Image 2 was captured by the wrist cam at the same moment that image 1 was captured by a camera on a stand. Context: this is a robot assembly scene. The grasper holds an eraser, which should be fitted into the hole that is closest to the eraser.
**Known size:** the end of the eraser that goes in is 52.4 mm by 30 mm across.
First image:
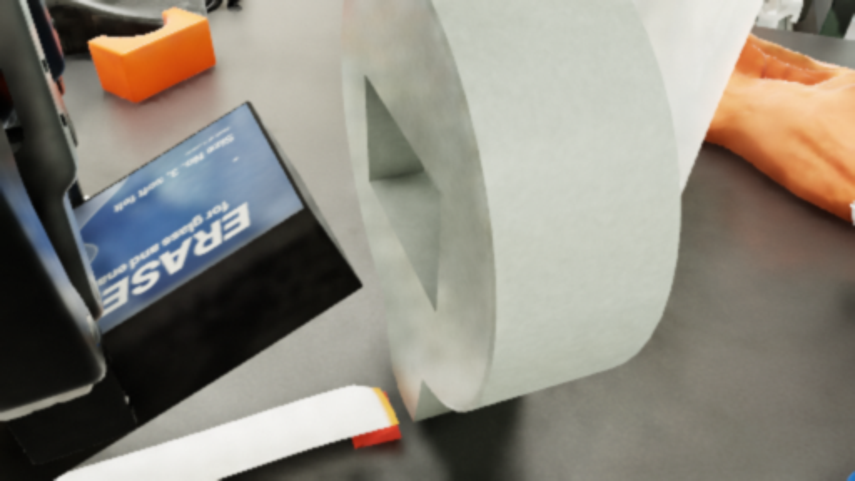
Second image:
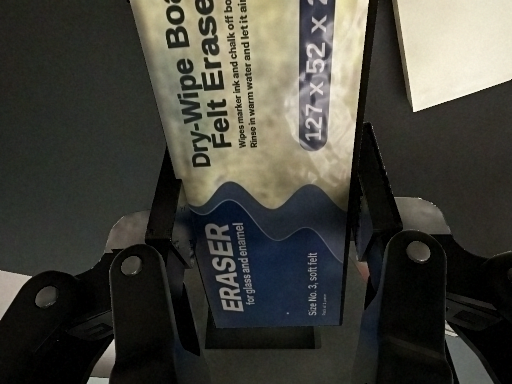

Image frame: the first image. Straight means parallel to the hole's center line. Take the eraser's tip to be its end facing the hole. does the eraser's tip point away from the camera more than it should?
no

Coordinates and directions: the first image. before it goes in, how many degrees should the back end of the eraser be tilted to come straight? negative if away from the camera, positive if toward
+9.2°

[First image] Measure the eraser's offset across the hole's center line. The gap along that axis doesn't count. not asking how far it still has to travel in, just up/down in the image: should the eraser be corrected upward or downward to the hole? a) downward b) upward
a

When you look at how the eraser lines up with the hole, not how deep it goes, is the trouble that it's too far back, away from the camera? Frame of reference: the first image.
Yes

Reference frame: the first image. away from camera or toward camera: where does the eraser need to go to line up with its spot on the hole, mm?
toward camera, 5.5 mm

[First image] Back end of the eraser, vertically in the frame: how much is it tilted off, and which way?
20.8°, down

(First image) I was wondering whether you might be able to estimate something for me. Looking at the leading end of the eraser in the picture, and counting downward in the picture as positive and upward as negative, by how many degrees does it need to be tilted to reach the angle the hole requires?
+20.8°
